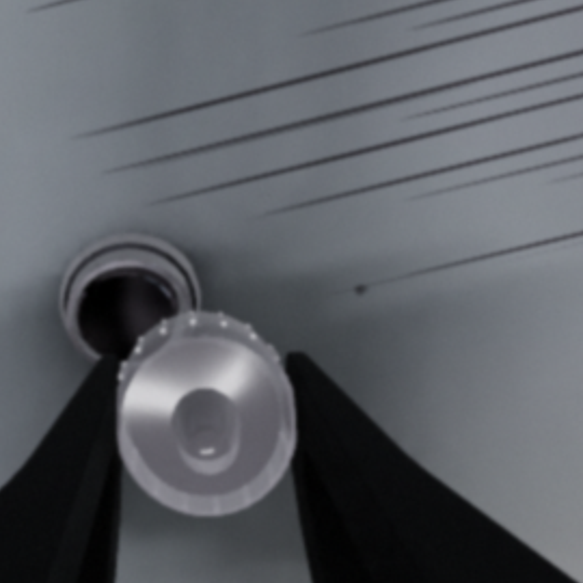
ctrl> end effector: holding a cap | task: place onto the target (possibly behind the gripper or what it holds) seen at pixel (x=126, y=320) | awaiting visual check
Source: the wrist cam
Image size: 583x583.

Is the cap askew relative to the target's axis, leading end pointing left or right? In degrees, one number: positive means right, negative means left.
2
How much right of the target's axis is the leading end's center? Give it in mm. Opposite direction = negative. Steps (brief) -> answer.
Leading end at [202, 397], target at [126, 320]
Gap along the axis ≈ 14.0 mm
Pushed straight on, it lands at [195, 350]
Its miss has a component of 67.3 px right
Scale that way ≈ 4.98 px/mm
Offset = 67.3 / 4.98 = 13.5 mm
=> 13.5
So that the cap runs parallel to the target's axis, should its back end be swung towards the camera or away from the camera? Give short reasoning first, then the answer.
Leading end at [202, 397]
20 mm back along its center line: [208, 441]
If it were straight, that would be at [216, 489]
The difference has a component of 40.3 px towards the camera
At about 5.6 px/mm, that's 40.3 / 5.6 = 7.2 mm
Its back end leans asin(7.2 / 20) = 21° that way, so its leading end points away from the camera
=> away
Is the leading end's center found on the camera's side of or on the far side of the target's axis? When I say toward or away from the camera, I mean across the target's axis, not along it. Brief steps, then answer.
Leading end at [202, 397], target at [126, 320]
Gap along the axis ≈ 14.0 mm
Pushed straight on, it lands at [195, 350]
Its miss has a component of 34.3 px away from the camera
Scale that way ≈ 4.38 px/mm
Offset = 34.3 / 4.38 = 7.8 mm
=> far side
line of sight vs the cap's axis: 18°
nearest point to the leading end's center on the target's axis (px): [124, 363]
